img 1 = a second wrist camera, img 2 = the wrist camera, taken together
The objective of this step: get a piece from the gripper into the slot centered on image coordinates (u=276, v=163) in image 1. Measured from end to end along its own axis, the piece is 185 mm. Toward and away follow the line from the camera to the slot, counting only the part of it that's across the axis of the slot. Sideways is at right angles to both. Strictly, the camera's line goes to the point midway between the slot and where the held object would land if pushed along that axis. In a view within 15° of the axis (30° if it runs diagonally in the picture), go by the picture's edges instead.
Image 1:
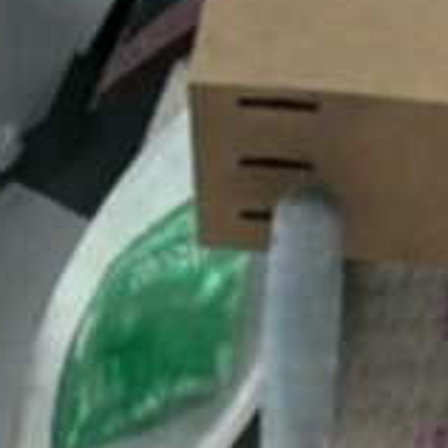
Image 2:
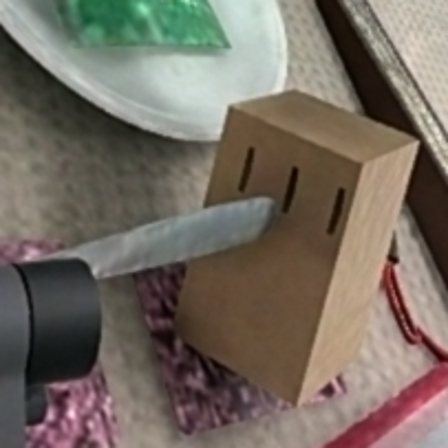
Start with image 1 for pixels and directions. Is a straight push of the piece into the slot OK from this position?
Not yet. Swing the piece's rear end 10.3° closer to the camera, pivoting on its leading end. Move the piece 7 mm left. Then push it straight in.
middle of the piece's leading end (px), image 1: [310, 183]
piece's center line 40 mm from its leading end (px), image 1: [298, 381]
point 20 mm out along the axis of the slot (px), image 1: [267, 242]
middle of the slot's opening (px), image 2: [290, 190]
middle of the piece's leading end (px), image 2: [276, 214]
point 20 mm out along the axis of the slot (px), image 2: [254, 205]
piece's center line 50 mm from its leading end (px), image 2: [143, 248]
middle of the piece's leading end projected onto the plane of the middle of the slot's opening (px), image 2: [283, 210]
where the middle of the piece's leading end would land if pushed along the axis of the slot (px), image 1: [311, 167]
